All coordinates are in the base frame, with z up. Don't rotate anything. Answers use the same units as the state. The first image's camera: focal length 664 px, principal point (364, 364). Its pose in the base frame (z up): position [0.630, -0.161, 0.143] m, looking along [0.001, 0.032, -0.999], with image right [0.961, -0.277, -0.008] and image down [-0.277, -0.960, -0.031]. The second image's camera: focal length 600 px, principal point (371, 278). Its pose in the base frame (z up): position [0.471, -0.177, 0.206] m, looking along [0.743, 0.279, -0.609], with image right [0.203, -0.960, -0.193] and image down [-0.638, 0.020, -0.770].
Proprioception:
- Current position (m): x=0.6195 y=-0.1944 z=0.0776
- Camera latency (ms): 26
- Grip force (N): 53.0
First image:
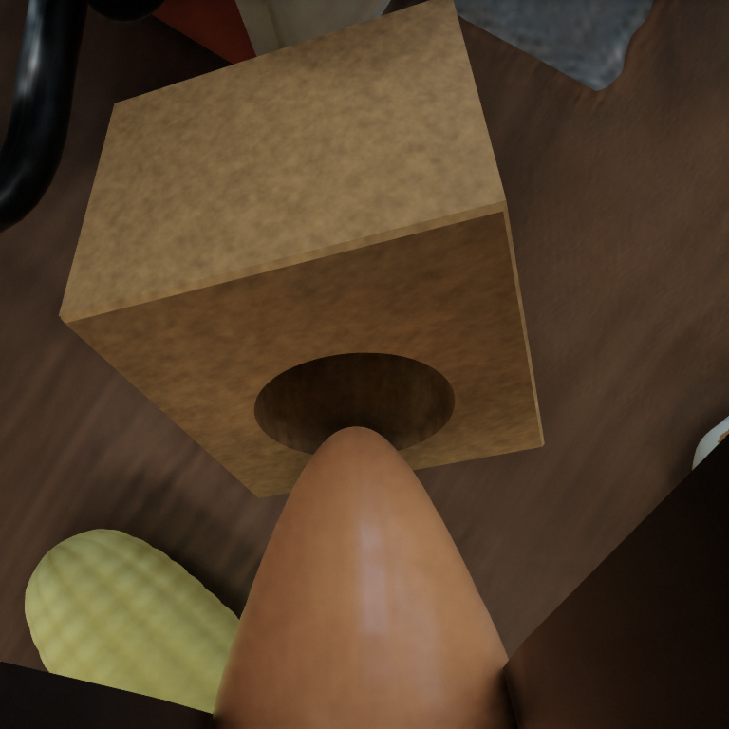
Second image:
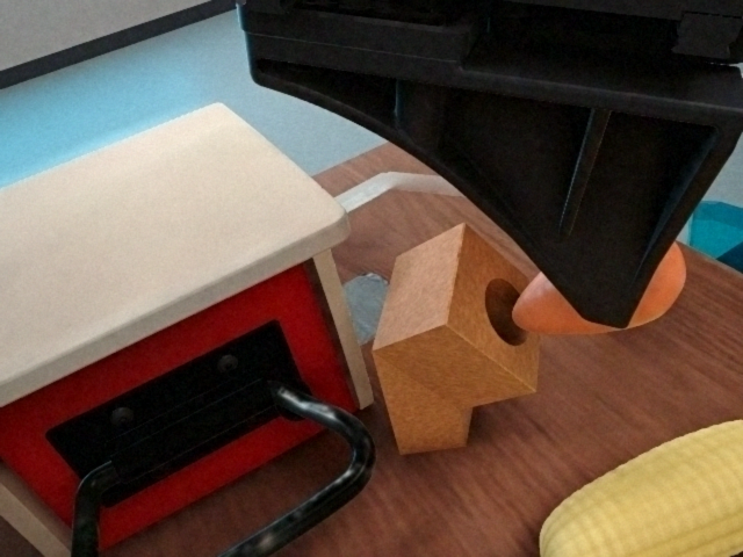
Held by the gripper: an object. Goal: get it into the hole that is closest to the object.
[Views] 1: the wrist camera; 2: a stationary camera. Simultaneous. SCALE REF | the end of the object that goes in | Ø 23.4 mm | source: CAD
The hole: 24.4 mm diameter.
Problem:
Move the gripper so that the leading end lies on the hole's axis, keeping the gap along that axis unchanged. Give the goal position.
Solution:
x=0.6204 y=-0.1924 z=0.0809
